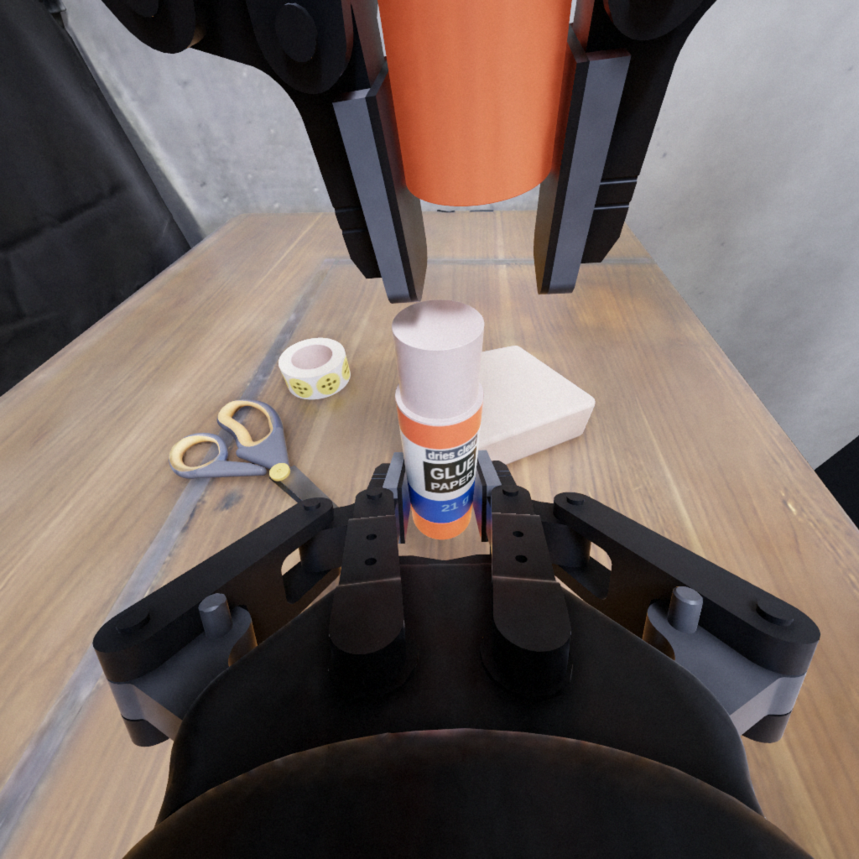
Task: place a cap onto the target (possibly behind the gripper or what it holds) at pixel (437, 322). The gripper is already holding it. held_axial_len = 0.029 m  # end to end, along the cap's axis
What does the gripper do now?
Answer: Tilt the cap's top 5° right and 8° away from the camera, pivoting on its lower end. Shift the cap 7.9 mm left and 0.5 mm away from the camera. Then push it straight on.
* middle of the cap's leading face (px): (476, 171)
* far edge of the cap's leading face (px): (474, 143)
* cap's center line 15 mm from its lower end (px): (474, 59)
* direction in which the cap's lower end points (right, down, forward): [0.13, 0.56, 0.82]
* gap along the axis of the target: 32.4 mm
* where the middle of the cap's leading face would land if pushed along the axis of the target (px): (468, 323)
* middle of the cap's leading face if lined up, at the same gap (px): (434, 171)
